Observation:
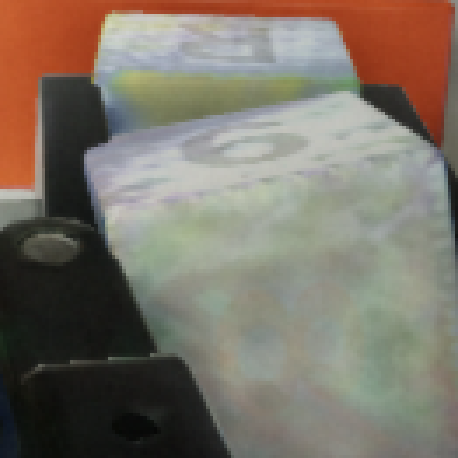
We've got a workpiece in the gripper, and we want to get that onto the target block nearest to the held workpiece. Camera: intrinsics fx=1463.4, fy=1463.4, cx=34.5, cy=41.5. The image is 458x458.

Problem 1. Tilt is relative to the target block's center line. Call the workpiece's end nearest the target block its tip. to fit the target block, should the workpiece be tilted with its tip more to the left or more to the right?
right
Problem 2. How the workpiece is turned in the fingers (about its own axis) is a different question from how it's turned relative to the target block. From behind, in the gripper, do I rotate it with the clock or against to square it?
with
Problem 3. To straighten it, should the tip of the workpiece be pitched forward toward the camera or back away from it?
The tip should be pitched forward toward the camera.
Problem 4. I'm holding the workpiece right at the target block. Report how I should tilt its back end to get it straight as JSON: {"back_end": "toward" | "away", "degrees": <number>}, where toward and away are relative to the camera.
{"back_end": "away", "degrees": 5}
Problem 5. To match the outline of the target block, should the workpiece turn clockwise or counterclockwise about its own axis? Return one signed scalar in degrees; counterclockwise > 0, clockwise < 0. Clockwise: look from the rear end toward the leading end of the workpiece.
-10
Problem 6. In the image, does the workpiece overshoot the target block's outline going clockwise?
No.
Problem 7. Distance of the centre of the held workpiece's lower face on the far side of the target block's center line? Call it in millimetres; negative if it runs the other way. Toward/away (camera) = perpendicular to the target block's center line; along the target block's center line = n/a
+2
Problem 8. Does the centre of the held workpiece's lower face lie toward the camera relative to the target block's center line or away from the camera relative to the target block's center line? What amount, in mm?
away, 2 mm
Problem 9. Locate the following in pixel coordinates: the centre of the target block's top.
[221, 202]
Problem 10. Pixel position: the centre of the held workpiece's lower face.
[235, 248]
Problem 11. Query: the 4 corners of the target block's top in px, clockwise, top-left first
[91, 71], [364, 80], [347, 330], [87, 317]
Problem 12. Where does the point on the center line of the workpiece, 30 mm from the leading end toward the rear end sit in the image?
[298, 347]
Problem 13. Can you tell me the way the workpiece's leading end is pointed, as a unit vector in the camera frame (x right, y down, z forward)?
[-0.04, -0.14, 0.99]
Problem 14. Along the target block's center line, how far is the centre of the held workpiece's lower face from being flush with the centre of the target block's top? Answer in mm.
9 mm
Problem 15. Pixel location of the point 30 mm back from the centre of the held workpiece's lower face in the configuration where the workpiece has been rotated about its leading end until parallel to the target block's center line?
[250, 382]
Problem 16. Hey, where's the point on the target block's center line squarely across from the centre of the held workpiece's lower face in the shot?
[224, 233]
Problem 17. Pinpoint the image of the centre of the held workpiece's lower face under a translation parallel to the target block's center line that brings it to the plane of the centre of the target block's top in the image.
[231, 217]
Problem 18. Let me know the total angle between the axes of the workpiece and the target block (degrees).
10°
